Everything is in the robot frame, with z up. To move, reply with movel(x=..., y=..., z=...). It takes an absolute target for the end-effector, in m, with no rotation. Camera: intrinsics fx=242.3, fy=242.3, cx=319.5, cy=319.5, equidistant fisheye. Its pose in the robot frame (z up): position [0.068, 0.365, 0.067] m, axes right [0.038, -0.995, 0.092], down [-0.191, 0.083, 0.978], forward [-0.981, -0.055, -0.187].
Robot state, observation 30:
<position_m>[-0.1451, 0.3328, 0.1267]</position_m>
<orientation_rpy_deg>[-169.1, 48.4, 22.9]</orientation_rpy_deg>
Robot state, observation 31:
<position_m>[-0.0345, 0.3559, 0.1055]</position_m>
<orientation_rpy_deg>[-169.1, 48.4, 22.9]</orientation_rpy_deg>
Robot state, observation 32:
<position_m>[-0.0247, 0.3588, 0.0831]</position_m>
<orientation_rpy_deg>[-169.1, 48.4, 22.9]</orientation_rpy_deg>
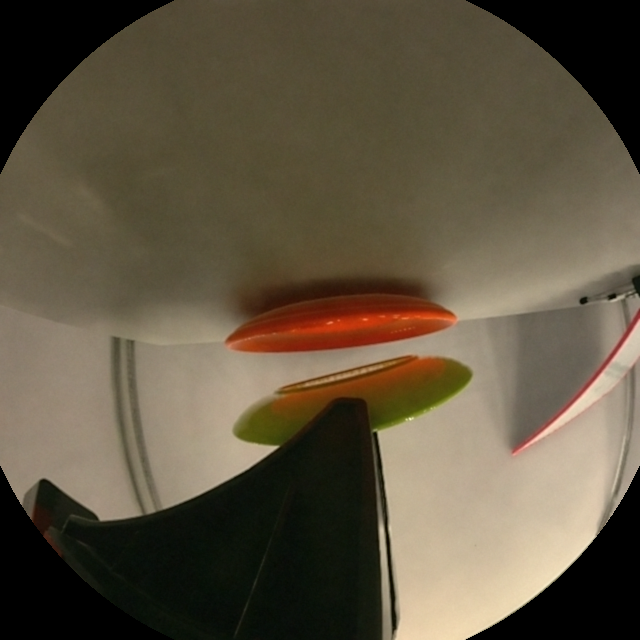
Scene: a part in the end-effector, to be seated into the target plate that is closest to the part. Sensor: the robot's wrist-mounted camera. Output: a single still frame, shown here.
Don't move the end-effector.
movel(x=-0.0247, y=0.3588, z=0.0831)

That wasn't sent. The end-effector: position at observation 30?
[-0.1451, 0.3328, 0.1267]
